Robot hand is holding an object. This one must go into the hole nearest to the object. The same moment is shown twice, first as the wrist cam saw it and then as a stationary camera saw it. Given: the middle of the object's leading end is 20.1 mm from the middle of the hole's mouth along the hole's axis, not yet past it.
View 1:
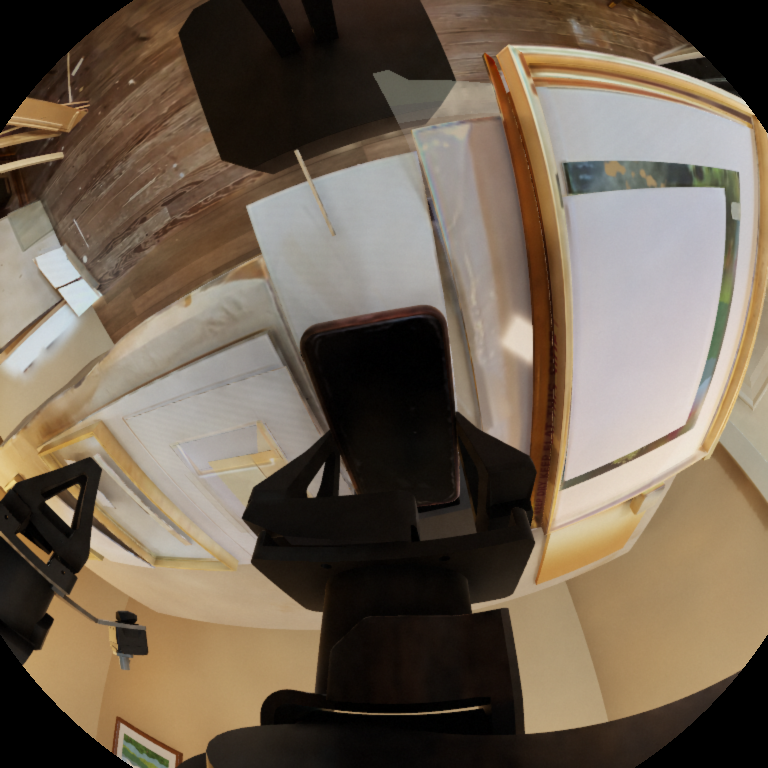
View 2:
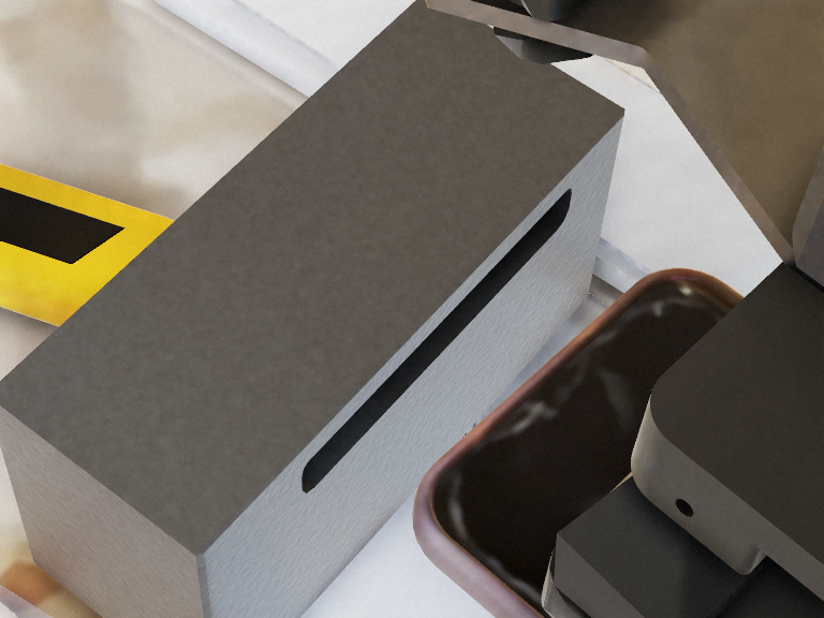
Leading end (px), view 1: (411, 503)
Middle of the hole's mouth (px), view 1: (414, 508)
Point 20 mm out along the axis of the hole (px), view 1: (409, 495)
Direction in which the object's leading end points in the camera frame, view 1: [0.20, 0.82, 0.54]
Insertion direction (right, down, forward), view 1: [0.27, 0.80, 0.53]
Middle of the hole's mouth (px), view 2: (443, 336)
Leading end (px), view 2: (534, 378)
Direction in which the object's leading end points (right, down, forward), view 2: [-0.73, -0.59, 0.35]
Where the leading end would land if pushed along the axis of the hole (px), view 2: (440, 314)
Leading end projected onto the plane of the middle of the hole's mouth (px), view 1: (416, 516)
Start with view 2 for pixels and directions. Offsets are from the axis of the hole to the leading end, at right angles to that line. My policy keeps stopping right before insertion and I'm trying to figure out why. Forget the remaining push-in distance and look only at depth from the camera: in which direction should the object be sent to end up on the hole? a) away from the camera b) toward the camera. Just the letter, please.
a
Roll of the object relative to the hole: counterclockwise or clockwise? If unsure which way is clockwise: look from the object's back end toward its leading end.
Clockwise
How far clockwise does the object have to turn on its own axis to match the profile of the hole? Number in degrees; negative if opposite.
-3
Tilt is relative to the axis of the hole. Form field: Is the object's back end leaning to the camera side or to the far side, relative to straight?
The back end leans 2° to the camera side.
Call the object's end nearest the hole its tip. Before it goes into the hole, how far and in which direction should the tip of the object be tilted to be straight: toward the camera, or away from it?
2° toward the camera
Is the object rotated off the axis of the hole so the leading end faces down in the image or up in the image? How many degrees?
Up, 4°
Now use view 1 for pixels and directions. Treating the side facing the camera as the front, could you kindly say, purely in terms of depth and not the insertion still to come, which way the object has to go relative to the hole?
Toward the back
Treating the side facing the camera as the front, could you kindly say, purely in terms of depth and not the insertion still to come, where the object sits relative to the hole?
In front of it
